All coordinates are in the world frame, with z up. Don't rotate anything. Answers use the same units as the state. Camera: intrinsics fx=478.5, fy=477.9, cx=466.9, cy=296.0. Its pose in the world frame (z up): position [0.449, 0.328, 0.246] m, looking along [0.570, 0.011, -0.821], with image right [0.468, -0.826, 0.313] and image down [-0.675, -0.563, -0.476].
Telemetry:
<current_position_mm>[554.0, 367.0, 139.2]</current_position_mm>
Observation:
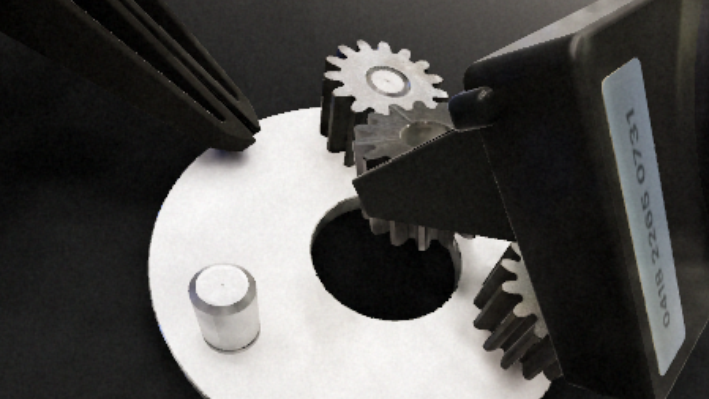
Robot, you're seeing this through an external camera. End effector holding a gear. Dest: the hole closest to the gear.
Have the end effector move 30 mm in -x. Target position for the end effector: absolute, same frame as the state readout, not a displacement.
[524.0, 367.0, 139.2]
